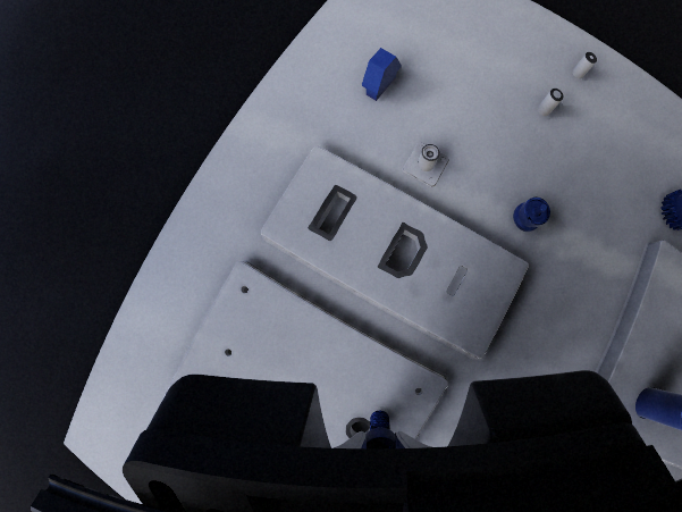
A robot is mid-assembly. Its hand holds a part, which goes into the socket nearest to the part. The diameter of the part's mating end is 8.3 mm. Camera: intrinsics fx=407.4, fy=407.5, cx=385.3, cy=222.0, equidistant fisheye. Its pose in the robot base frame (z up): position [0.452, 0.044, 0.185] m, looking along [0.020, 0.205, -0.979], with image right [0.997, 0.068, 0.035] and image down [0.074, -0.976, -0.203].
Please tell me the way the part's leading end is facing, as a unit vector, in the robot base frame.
[-0.01, 0.21, -0.98]

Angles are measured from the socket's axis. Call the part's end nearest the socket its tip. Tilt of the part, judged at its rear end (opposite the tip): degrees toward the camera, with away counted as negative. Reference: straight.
-12.0°

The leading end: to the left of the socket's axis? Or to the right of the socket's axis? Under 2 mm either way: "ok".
Right

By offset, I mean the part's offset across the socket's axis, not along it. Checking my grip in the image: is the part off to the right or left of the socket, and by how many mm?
Right, 8.6 mm

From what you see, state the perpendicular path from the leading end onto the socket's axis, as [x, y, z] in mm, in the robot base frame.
[-8.2, -7.2, 0.0]

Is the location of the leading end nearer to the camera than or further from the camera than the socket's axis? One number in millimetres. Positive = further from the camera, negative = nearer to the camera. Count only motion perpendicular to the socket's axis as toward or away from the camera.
-6.7

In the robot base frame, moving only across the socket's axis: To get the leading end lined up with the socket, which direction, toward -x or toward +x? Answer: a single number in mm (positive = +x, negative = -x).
-8.2

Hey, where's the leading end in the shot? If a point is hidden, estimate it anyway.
(379,417)

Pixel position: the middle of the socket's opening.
(359,430)

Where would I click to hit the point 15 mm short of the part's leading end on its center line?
(380,434)

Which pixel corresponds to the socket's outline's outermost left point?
(349,430)

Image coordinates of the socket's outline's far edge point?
(359,439)

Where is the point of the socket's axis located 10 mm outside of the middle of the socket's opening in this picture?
(359,437)

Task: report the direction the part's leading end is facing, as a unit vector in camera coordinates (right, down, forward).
[-0.03, -0.01, 1.00]

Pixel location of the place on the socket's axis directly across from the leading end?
(359,431)

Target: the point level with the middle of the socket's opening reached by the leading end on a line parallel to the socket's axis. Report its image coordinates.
(379,417)

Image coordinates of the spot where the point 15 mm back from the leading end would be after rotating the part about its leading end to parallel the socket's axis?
(380,427)
